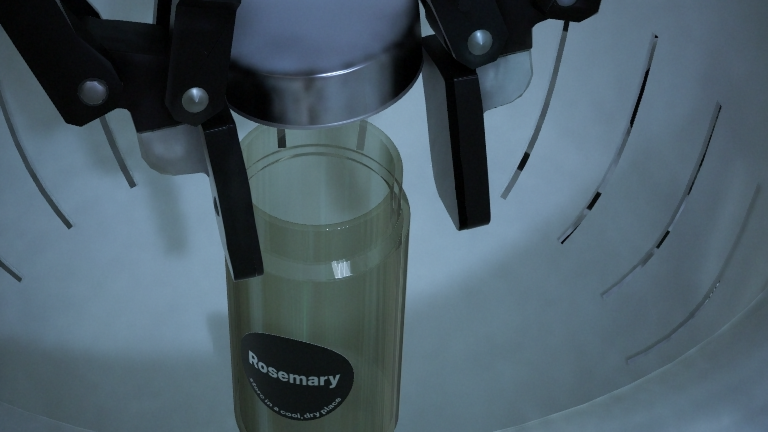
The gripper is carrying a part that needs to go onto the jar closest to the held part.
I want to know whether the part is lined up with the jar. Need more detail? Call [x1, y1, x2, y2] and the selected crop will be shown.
[140, 0, 480, 340]
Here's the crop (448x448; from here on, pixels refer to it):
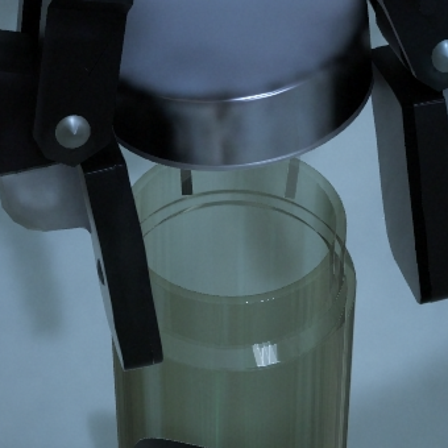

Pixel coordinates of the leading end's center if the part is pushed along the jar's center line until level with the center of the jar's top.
(234, 222)

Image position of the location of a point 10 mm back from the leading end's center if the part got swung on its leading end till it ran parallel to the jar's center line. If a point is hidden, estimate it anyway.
(234, 35)

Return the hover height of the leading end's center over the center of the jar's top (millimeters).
30

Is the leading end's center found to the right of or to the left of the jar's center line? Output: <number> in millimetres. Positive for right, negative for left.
0

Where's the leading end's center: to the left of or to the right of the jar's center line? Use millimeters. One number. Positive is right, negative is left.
0

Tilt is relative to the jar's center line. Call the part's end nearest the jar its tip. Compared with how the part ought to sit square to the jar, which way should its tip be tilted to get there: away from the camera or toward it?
Away from the camera

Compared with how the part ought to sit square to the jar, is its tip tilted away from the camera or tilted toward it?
Toward it

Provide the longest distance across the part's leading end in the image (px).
281

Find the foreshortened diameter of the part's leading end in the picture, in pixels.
166

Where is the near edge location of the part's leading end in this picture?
(233, 173)

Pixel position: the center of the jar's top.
(232, 220)

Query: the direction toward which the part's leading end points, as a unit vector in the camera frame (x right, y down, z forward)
[0.08, 0.75, 0.66]

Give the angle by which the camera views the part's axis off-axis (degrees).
54.0

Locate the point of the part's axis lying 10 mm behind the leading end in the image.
(227, 33)

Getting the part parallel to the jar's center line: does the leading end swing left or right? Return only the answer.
left

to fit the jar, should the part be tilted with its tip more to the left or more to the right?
left

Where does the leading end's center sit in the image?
(234, 84)
